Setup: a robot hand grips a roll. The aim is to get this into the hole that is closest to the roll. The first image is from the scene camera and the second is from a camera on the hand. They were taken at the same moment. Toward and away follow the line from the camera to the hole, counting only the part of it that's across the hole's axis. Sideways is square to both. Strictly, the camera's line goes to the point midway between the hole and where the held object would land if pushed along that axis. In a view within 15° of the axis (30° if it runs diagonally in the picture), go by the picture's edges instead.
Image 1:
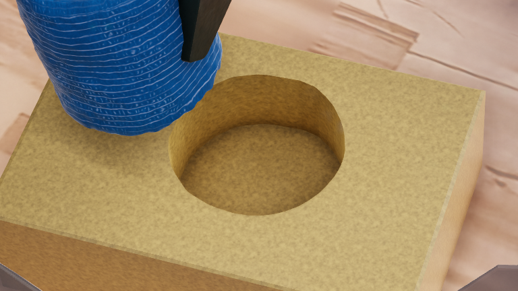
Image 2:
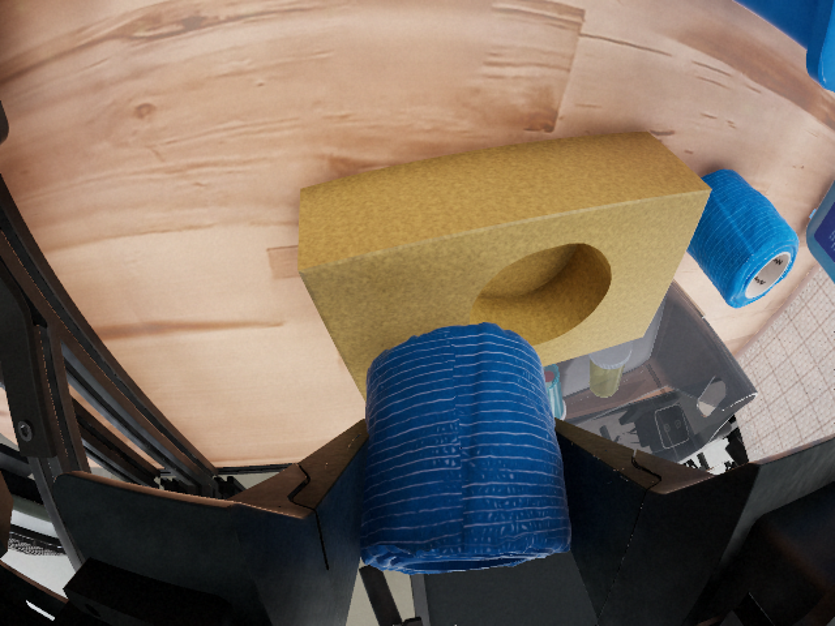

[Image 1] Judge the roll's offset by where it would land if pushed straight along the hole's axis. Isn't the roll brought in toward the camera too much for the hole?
No
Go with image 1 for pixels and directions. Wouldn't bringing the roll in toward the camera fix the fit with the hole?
Yes
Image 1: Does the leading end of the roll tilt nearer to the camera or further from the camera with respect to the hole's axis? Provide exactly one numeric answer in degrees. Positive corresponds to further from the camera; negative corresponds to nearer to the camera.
-7
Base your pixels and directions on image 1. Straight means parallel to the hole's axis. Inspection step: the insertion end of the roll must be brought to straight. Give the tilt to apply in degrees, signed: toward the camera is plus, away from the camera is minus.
-7°
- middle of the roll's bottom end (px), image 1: (142, 76)
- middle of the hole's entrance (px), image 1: (256, 142)
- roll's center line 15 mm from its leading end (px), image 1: (128, 41)
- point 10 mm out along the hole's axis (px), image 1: (254, 121)
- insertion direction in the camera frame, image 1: [0.06, 0.59, 0.81]
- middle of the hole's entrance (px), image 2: (543, 302)
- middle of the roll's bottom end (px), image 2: (453, 369)
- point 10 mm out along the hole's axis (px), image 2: (554, 326)
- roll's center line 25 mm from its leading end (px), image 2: (459, 451)
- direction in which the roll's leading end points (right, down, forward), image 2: [-0.01, -0.76, 0.65]
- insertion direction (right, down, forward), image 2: [-0.20, -0.76, 0.62]
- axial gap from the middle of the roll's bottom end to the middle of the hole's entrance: 16.8 mm
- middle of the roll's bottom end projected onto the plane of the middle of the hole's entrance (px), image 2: (440, 324)
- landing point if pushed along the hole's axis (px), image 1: (147, 111)
